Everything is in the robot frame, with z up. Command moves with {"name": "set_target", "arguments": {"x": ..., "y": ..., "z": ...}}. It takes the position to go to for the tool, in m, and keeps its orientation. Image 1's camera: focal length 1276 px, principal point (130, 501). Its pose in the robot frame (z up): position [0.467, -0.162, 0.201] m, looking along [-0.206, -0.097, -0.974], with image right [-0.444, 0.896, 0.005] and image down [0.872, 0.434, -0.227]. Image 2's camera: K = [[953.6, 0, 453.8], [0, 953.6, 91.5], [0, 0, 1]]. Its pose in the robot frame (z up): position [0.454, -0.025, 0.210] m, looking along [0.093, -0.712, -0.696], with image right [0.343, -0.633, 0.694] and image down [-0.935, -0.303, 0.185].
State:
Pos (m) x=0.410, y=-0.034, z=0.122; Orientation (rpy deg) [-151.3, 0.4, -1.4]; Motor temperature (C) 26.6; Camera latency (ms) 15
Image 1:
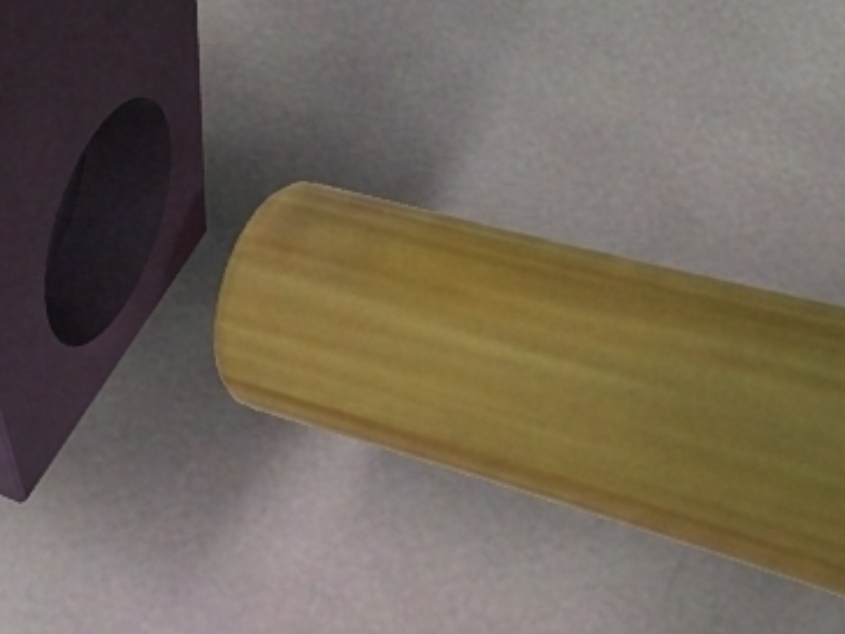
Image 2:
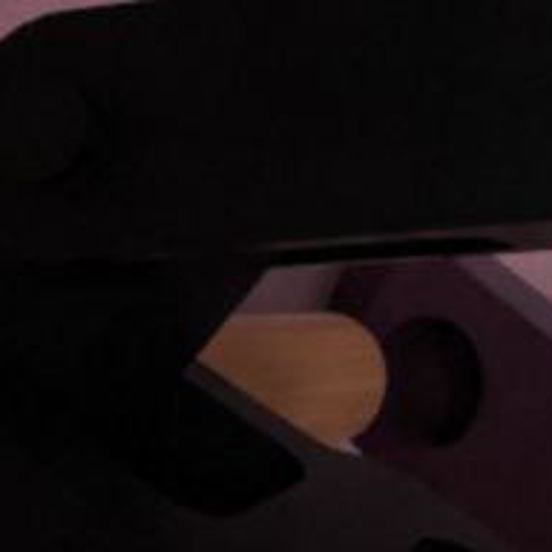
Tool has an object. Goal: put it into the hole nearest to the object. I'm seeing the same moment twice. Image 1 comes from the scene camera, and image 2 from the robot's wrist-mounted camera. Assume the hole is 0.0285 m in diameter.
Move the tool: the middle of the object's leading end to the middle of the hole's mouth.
{"name": "set_target", "arguments": {"x": 0.415, "y": -0.053, "z": 0.132}}
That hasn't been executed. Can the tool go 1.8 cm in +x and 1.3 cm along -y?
{"name": "set_target", "arguments": {"x": 0.428, "y": -0.047, "z": 0.122}}
